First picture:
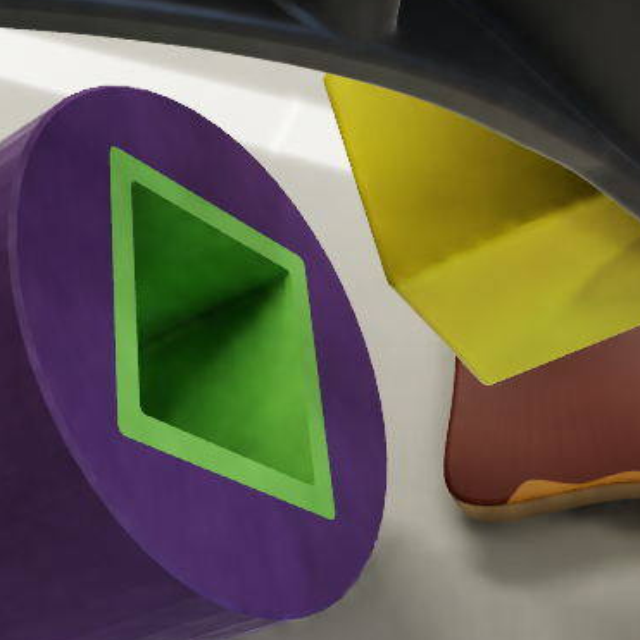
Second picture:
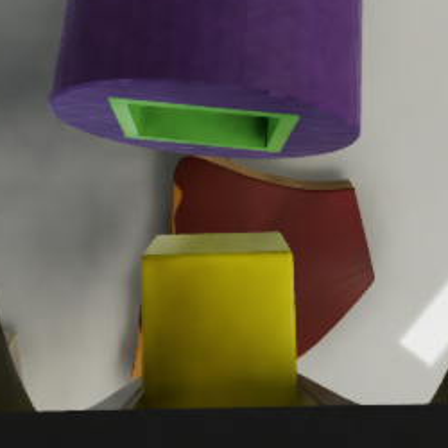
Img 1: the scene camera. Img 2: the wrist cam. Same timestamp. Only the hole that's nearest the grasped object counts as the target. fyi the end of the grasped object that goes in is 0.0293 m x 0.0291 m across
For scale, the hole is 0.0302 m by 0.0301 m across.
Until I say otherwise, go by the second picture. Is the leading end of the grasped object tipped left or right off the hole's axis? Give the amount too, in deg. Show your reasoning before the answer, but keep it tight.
Leading end at (217, 242)
30 mm back along its center line: (222, 394)
If it were straight, that would be at (204, 401)
The difference has a component of 18.5 px right
At about 5.02 px/mm, that's 18.5 / 5.02 = 3.7 mm
Its back end leans asin(3.7 / 30) = 7° that way, so its leading end points left
=> Left, 7°

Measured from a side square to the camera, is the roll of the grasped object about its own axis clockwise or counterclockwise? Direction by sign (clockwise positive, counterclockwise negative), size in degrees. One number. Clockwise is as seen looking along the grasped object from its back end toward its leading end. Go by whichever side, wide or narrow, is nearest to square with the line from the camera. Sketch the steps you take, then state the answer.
Across its leading end, its midline runs from (149, 243) to (286, 240)
Square to the camera, that would run from (148, 244) to (286, 240)
So it's rolled about 1° counterclockwise
=> -1

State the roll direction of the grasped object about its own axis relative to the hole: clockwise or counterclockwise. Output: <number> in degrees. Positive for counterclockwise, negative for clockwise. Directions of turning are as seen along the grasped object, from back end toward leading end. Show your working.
Across its leading end, its midline runs from (149, 243) to (286, 240)
Matched to the hole, that would run from (148, 244) to (286, 240)
So it's rolled about 2° counterclockwise
=> +2

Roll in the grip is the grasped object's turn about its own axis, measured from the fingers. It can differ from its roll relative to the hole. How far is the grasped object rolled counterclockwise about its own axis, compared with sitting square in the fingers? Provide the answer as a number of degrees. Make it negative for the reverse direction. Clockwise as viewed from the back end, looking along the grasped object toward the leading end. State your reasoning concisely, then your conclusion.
Across its leading end, its midline runs from (149, 243) to (286, 240)
Square in the fingers, that would run from (148, 244) to (286, 240)
So it's rolled about 2° counterclockwise
=> +2

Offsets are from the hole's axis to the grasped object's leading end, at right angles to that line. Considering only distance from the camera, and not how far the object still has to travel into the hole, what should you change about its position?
Move it closer to the camera

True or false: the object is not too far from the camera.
False

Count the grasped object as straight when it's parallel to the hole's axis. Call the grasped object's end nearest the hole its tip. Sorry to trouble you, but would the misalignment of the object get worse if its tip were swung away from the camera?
No

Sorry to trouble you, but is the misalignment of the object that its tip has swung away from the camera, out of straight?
No
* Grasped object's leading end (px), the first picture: (403, 234)
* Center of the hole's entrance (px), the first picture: (223, 334)
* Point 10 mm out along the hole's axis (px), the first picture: (290, 302)
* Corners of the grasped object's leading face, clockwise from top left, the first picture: (318, 73), (416, 193), (485, 389), (386, 286)
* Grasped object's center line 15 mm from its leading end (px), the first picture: (527, 176)
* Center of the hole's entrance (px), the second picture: (202, 127)
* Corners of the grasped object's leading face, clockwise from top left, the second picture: (156, 234), (281, 231), (292, 251), (140, 255)
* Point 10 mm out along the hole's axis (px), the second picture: (198, 174)
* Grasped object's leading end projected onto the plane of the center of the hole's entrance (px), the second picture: (226, 135)
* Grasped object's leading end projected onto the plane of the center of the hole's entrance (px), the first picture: (247, 309)
